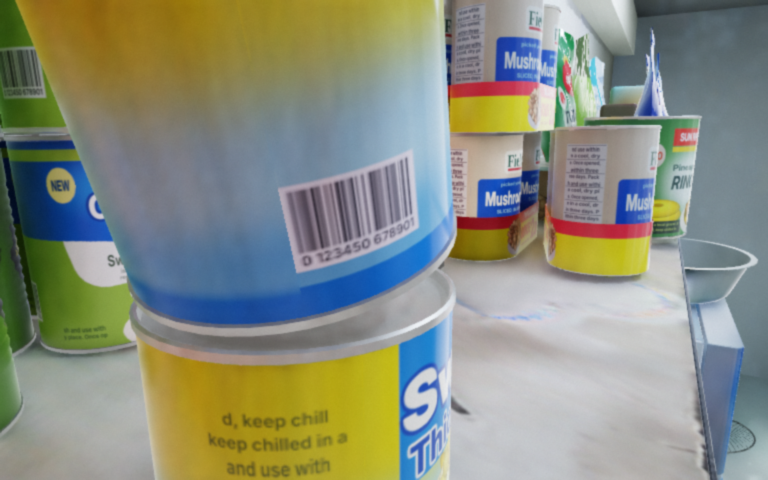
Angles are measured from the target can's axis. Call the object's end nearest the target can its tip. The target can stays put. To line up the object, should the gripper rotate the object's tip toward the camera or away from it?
Rotate the tip 13° toward the camera.
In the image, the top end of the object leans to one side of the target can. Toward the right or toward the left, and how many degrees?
Toward the left, 8°
